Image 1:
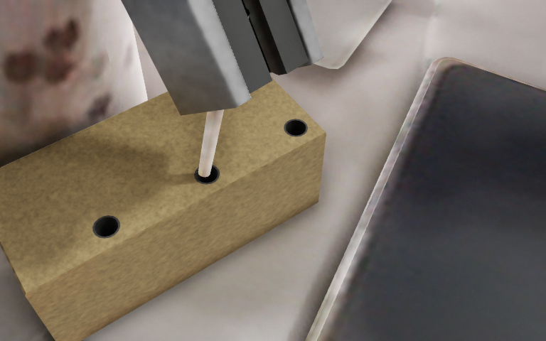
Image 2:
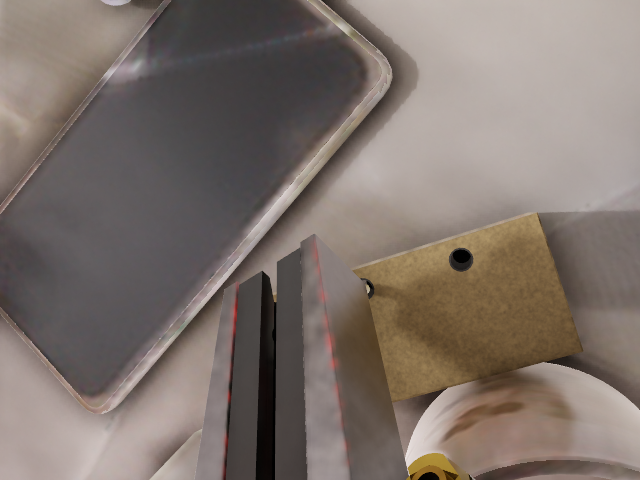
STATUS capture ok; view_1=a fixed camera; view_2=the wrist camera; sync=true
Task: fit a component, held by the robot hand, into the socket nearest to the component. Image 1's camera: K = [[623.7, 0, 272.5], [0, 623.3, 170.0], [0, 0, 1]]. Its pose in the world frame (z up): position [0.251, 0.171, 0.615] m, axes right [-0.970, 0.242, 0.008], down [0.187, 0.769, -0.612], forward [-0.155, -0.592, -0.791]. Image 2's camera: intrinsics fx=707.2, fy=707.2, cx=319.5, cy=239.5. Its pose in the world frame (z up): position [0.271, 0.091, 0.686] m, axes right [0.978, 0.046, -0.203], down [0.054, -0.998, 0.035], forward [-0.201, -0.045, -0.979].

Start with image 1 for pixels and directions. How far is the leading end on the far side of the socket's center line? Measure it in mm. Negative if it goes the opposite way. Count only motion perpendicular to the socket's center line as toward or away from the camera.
-0.5

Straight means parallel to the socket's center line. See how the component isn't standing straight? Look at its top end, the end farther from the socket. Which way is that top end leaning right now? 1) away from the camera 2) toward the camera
1

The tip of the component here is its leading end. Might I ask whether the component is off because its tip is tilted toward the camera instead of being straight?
Yes
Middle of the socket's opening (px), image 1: [207, 174]
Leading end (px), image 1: [204, 173]
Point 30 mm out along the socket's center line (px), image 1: [197, 96]
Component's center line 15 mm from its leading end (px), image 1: [211, 129]
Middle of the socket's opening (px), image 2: [362, 289]
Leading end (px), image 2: [364, 288]
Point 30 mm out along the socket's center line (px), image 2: [345, 302]
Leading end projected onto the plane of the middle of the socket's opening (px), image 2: [365, 288]
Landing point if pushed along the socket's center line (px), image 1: [204, 175]
